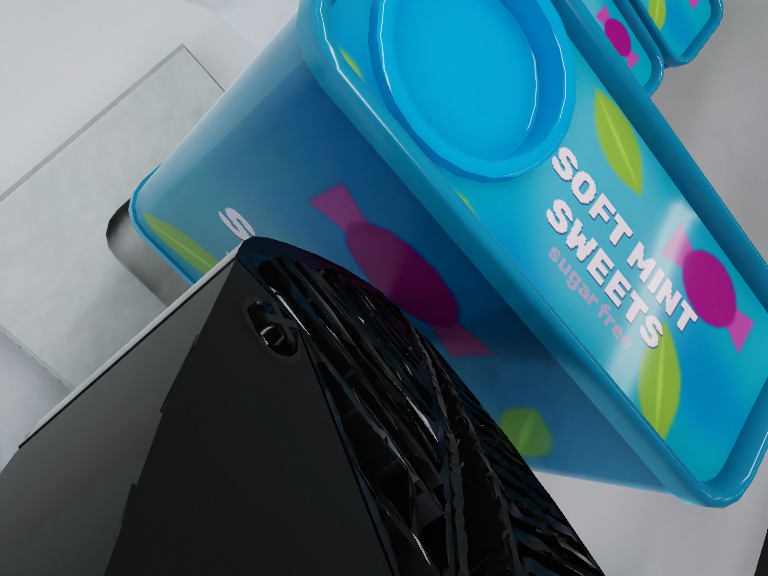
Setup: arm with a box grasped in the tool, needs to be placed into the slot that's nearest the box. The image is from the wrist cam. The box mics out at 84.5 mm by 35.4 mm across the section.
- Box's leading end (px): [297, 289]
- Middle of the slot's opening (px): [255, 296]
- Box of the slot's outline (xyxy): [90, 139, 389, 444]
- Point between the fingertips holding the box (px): [378, 336]
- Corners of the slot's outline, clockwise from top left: [90, 234], [194, 139], [389, 347], [311, 444]
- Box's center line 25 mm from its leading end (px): [342, 277]
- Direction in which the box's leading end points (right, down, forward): [-0.49, 0.11, 0.87]
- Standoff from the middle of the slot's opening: 44.9 mm
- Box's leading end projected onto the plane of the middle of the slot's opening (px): [238, 294]
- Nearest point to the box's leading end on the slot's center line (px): [316, 292]
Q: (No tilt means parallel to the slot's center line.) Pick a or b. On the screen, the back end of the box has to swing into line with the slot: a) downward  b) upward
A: a
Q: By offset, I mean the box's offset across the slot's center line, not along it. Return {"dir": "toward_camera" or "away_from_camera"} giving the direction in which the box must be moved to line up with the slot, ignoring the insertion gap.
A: {"dir": "away_from_camera"}
